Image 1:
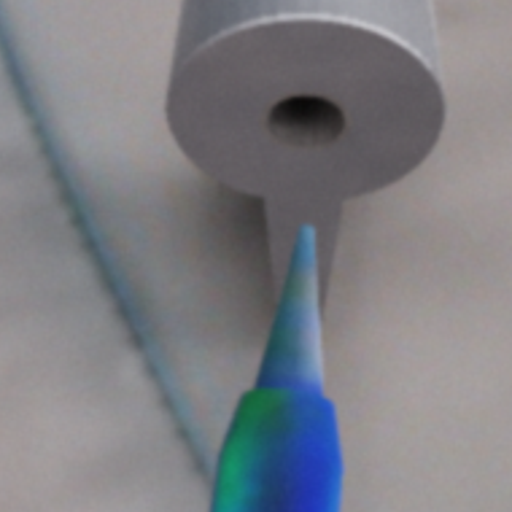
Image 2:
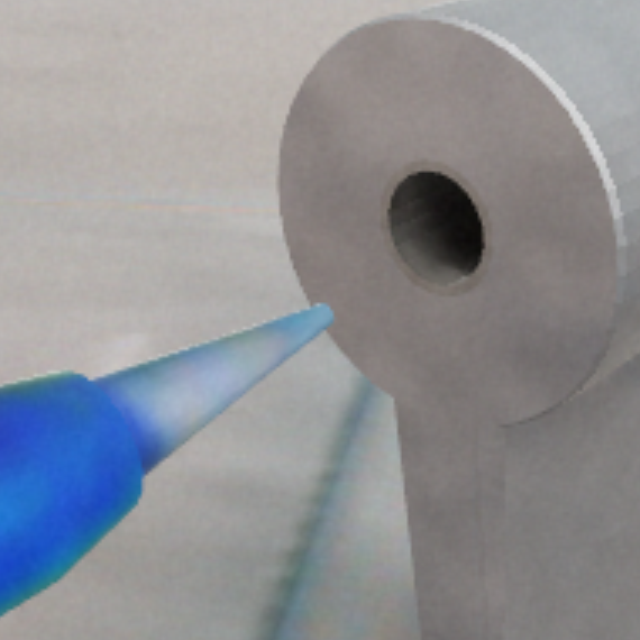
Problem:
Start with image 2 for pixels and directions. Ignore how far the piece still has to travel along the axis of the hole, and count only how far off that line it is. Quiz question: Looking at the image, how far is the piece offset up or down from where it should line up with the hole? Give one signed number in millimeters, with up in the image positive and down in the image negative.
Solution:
-2.1 mm

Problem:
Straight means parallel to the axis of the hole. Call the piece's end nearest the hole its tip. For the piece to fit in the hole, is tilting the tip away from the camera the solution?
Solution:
Yes

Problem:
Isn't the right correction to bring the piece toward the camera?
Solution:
Yes

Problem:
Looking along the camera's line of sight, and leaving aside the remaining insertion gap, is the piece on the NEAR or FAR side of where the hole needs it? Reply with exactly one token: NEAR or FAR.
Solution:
FAR

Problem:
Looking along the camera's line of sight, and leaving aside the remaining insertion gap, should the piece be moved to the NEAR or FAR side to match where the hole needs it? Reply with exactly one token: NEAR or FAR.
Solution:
NEAR

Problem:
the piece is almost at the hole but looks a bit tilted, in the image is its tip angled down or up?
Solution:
its tip is angled up.

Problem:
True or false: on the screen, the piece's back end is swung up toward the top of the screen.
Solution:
False
